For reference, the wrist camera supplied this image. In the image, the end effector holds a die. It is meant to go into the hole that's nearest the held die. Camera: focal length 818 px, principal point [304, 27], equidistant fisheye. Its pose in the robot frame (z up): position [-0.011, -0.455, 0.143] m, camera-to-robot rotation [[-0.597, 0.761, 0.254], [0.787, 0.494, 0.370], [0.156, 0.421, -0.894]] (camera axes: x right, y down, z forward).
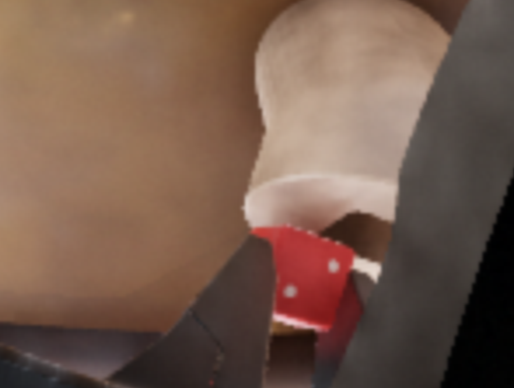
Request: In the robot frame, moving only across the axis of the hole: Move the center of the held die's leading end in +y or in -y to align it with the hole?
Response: +y
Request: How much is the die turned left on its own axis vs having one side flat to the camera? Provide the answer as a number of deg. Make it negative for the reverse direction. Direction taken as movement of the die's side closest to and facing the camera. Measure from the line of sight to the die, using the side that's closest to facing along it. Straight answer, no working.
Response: -25
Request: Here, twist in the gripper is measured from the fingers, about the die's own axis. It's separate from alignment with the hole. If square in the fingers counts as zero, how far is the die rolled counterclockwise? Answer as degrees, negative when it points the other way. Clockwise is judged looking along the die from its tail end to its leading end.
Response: -11
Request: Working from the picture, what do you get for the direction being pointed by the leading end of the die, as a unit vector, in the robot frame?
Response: [-0.73, -0.07, -0.68]
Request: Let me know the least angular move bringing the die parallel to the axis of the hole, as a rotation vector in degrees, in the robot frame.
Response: [3, -10, -2]
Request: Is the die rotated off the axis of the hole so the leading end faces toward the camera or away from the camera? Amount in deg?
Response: toward, 11°
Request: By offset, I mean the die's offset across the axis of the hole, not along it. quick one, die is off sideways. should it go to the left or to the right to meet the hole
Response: to the right
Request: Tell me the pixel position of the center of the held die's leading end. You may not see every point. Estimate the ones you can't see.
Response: [303, 236]
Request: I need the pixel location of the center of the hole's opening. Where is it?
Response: [382, 243]
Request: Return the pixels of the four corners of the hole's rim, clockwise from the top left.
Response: [309, 239], [354, 208], [461, 246], [406, 273]
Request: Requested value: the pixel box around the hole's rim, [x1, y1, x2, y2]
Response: [309, 208, 461, 273]
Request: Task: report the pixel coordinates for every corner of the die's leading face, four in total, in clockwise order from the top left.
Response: [249, 224], [286, 221], [361, 249], [319, 250]
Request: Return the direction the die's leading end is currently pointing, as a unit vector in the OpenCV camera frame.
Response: [0.27, -0.88, 0.40]
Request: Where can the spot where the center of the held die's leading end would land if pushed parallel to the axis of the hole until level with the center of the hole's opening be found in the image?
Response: [306, 227]
